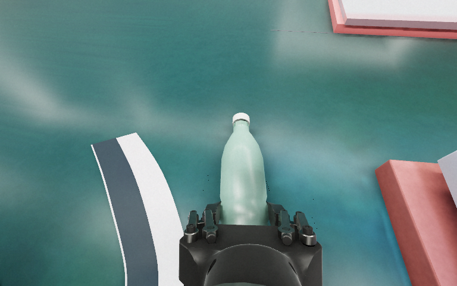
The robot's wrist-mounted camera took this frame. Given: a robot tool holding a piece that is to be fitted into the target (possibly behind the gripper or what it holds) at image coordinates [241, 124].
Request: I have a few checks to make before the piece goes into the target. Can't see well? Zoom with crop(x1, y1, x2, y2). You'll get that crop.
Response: crop(190, 90, 290, 190)
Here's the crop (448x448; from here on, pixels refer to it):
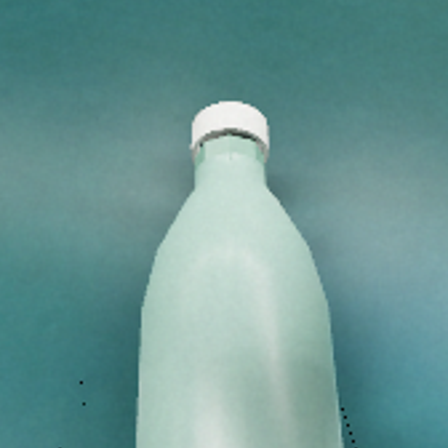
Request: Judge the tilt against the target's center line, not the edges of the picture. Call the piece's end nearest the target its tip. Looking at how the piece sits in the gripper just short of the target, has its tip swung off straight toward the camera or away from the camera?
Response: Its tip has swung 4.2° toward the camera.
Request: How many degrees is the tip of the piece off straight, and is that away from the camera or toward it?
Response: 4.2°, toward the camera
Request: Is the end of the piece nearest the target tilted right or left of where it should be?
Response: left
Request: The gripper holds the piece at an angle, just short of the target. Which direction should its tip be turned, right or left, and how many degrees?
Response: Right, 1.5 degrees
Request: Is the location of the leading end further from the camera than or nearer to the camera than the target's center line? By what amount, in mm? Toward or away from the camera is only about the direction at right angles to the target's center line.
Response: Nearer, 15 mm
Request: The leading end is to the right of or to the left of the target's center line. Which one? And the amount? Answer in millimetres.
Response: 0 mm
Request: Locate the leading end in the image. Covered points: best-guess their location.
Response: (229, 156)
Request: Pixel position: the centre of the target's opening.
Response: (229, 154)
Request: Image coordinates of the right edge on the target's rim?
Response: (263, 154)
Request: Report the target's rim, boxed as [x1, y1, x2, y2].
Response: [196, 131, 263, 176]
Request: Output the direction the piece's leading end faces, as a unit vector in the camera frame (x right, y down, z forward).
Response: [0.01, -0.85, 0.52]
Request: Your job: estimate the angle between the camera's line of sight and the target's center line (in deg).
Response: 48.2°
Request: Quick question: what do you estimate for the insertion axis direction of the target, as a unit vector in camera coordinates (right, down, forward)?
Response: [0.04, -0.81, 0.58]
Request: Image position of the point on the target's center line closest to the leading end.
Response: (229, 183)
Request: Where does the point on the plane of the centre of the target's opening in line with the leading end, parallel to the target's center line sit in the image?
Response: (229, 127)
